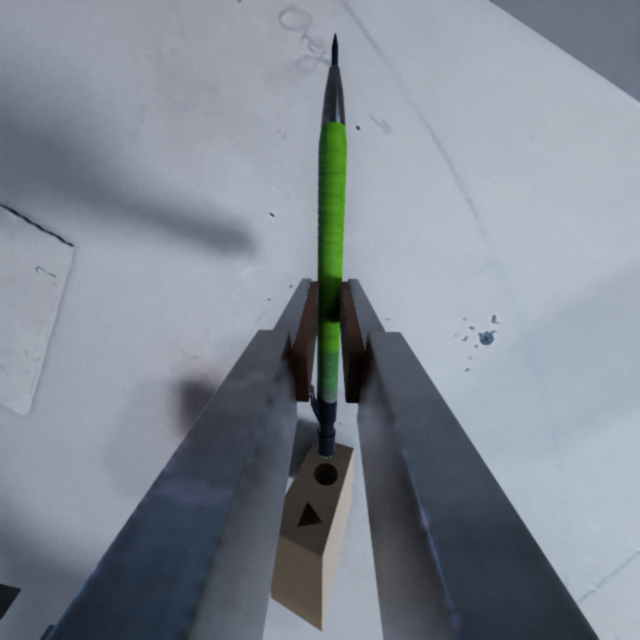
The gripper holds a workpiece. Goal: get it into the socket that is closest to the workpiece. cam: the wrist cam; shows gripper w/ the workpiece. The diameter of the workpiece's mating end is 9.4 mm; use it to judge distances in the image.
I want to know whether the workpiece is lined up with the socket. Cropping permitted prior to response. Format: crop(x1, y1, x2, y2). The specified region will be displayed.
crop(250, 370, 420, 540)
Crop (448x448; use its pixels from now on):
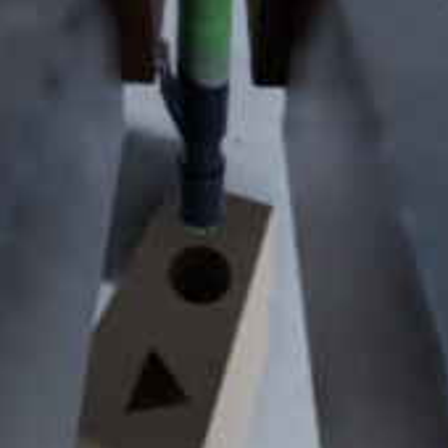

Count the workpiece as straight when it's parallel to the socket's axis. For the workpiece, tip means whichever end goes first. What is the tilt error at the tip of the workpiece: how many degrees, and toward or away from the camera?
6° away from the camera

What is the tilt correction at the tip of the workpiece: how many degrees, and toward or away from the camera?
6° toward the camera
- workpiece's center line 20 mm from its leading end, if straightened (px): (201, 119)
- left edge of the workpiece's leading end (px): (176, 209)
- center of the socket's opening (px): (200, 273)
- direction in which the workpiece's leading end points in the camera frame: [-0.01, 0.96, 0.29]
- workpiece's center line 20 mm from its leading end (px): (202, 127)

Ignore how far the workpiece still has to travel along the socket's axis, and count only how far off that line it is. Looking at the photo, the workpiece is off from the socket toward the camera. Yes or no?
Yes
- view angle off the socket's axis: 42°
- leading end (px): (200, 211)
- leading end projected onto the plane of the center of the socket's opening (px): (198, 299)
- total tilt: 6°
